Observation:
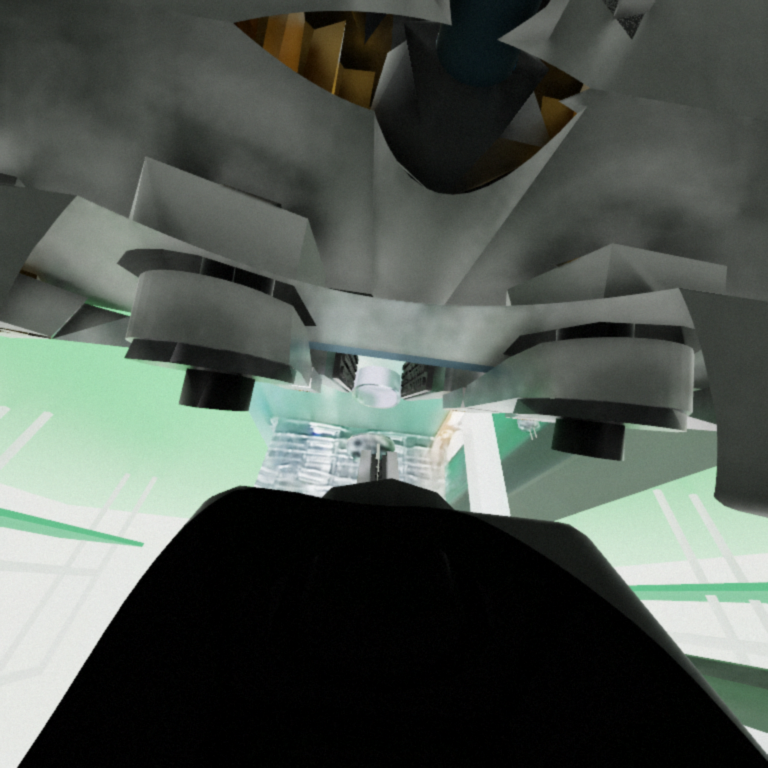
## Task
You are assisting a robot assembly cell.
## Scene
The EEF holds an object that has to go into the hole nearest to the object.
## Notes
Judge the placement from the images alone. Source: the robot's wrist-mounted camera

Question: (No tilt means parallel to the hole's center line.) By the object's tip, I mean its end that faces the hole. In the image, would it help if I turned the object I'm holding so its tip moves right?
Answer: Yes
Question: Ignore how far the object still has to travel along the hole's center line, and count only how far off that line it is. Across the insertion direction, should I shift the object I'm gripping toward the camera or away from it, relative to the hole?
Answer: I should shift it toward the camera.
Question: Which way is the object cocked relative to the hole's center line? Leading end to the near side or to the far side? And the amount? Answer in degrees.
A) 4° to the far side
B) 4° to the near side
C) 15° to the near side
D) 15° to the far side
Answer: D
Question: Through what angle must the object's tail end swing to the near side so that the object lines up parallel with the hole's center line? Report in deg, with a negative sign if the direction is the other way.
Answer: -15
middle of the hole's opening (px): (376, 396)
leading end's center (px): (370, 446)
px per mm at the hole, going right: 1.8
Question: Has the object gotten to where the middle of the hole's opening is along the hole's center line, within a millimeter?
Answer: no
